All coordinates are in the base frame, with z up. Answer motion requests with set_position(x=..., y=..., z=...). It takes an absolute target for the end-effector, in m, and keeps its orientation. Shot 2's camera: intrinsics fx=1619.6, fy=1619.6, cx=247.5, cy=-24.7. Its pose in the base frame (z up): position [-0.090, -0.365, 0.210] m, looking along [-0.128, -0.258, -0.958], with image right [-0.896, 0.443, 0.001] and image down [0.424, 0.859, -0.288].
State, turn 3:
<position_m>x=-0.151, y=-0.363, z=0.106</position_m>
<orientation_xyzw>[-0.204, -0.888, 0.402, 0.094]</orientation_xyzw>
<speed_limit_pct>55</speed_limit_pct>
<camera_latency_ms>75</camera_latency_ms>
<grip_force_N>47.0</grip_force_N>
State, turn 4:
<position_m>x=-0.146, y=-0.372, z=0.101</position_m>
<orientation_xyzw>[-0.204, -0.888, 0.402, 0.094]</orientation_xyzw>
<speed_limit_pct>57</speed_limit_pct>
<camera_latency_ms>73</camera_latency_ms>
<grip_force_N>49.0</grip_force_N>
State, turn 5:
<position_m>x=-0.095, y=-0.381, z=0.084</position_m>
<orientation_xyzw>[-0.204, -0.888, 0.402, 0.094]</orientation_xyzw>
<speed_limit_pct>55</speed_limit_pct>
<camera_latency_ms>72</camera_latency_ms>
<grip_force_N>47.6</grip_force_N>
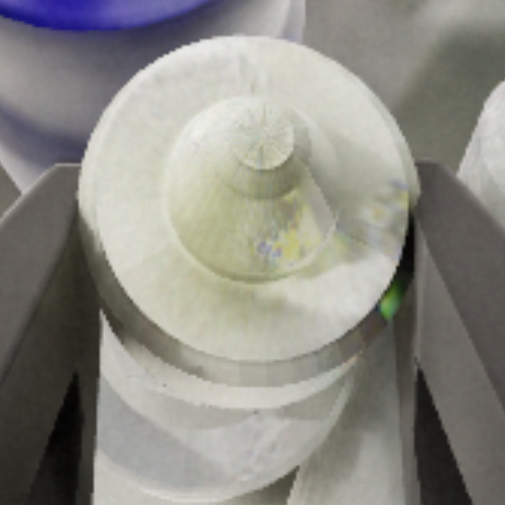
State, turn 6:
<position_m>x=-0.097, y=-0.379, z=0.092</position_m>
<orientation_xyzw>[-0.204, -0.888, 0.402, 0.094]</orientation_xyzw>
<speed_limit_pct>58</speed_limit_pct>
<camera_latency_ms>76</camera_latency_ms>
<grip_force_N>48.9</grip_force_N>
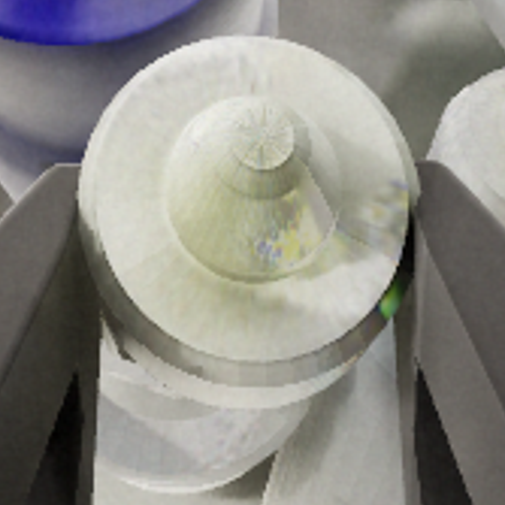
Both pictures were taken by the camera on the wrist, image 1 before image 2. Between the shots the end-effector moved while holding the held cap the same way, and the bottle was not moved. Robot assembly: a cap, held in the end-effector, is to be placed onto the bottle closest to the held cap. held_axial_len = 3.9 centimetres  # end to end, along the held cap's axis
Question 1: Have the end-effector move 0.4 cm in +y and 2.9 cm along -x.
set_position(x=-0.126, y=-0.375, z=0.092)
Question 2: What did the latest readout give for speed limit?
58%
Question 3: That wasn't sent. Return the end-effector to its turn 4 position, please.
set_position(x=-0.146, y=-0.372, z=0.101)
